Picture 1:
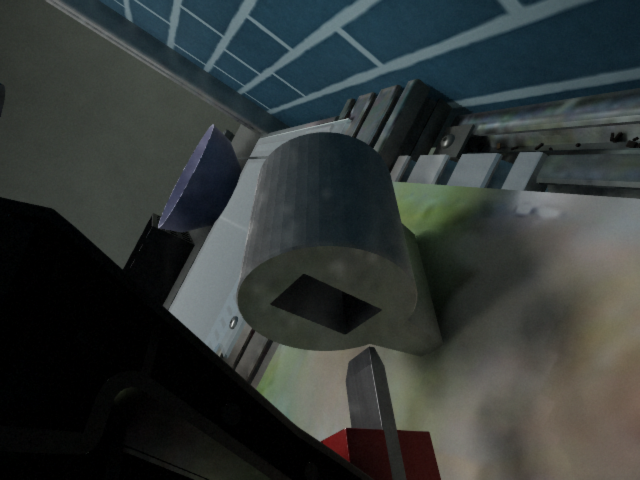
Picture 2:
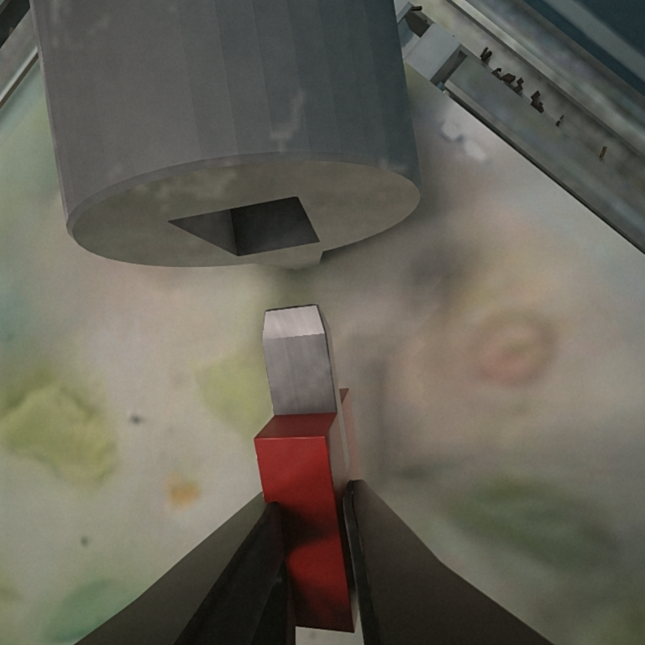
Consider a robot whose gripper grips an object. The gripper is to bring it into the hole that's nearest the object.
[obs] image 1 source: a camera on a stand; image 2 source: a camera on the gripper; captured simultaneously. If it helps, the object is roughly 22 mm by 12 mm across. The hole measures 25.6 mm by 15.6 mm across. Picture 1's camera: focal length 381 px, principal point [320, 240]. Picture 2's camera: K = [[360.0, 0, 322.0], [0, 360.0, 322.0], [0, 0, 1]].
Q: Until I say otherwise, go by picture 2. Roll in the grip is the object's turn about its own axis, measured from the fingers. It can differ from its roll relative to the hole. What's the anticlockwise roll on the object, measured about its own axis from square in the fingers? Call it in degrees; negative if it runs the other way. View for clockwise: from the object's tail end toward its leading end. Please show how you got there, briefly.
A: Across its leading end, its midline runs from [264, 309] to [320, 303]
Square in the fingers, that would run from [262, 310] to [321, 302]
So it's rolled about 13° anticlockwise
Final answer: 13
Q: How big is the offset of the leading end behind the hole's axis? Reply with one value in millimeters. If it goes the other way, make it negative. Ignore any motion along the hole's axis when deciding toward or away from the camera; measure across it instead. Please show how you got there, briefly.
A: Picture 2: leading end at [291, 306], hole at [260, 233]
Picture 1: leading end at [361, 354], hole at [326, 307]
Let g be the gap along the axis, d the offset away from picture 2's camera, and s the offset to the right in picture 2
s ≈ 3.2 mm
In picture 2 it looks 12.9 mm out along the axis: 0.97 g + 0.25 d - 0.01 s = 12.9
In picture 1 it looks 8.5 mm across the axis (right is positive): 0.65 d + 0.76 s = 8.5
Solving: g = 10.9 mm, d = 9.3 mm
Final answer: 9.3
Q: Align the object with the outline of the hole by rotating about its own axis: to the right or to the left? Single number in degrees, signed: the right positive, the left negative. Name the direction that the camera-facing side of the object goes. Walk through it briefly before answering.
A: Across its leading end, its midline runs from [264, 309] to [320, 303]
Matched to the hole, that would run from [262, 310] to [321, 302]
So it's rolled about 9° to the left
Final answer: 9
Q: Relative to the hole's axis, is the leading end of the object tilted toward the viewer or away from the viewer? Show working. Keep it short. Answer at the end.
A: Leading end at [291, 306]
50 mm back along its center line: [330, 561]
If it were straight, that would be at [335, 585]
The difference has a component of 22.5 px away from the viewer
At about 3.76 px/mm, that's 22.5 / 3.76 = 6.0 mm
Its tail end leans asin(6.0 / 50) = 7° that way, so its leading end points toward the viewer
Final answer: Toward
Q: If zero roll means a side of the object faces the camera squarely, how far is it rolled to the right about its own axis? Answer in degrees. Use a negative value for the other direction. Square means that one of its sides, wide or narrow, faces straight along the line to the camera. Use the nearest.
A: -19
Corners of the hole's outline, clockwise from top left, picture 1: [269, 304], [303, 273], [382, 309], [345, 334]
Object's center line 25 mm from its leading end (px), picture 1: [379, 467]
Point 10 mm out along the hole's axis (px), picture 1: [327, 341]
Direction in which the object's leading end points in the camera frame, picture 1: [-0.08, -0.77, 0.64]
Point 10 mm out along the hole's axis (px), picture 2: [270, 300]
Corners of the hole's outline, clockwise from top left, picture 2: [165, 221], [297, 195], [320, 241], [238, 256]
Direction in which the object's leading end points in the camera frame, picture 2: [-0.14, -0.98, -0.13]
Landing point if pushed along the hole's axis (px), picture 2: [282, 245]
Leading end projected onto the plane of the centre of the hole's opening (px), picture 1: [357, 317]
